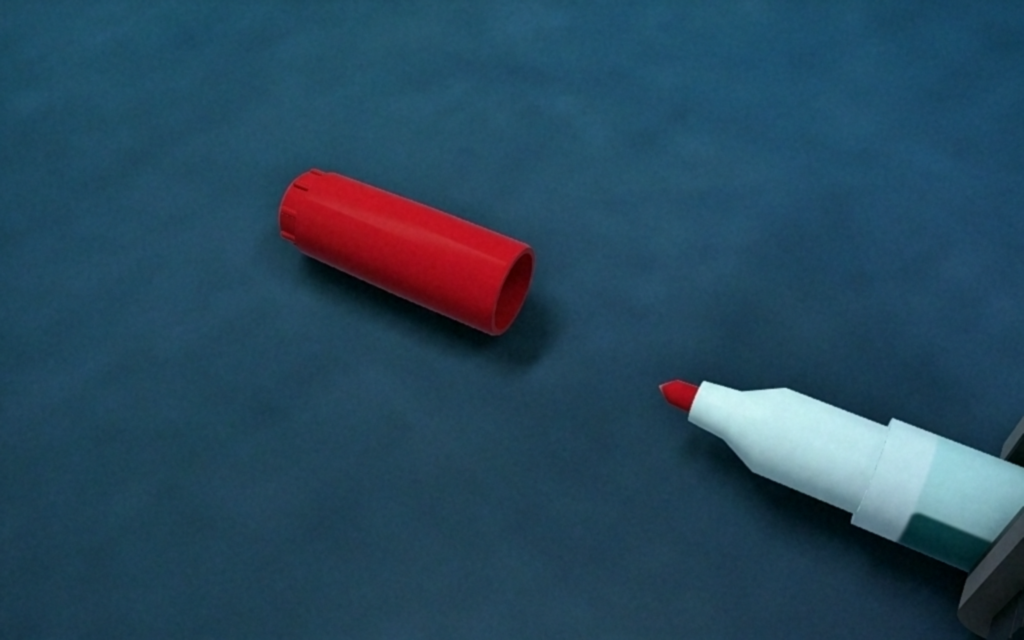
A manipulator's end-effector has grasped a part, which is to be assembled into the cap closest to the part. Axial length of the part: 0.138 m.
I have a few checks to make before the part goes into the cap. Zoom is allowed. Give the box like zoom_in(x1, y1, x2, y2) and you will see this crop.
zoom_in(310, 100, 780, 570)
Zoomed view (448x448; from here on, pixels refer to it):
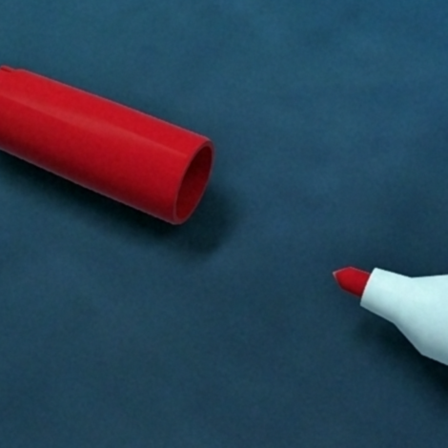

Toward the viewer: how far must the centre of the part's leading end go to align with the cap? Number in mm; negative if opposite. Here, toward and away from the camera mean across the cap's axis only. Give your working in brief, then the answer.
Leading end at (332, 272), cap at (194, 182)
Gap along the axis ≈ 30.2 mm
Pushed straight in, it lands at (174, 207)
Its miss has a component of 9.2 px toward the viewer
Scale that way ≈ 1.65 px/mm
Offset = 9.2 / 1.65 = 5.6 mm
Answer: -5.6

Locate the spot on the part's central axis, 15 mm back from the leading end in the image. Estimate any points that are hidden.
(417, 306)

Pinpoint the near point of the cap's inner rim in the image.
(183, 177)

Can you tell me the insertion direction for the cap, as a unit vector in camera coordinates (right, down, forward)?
[-0.89, -0.36, 0.28]

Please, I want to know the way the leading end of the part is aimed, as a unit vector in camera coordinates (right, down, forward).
[-0.88, -0.35, 0.31]
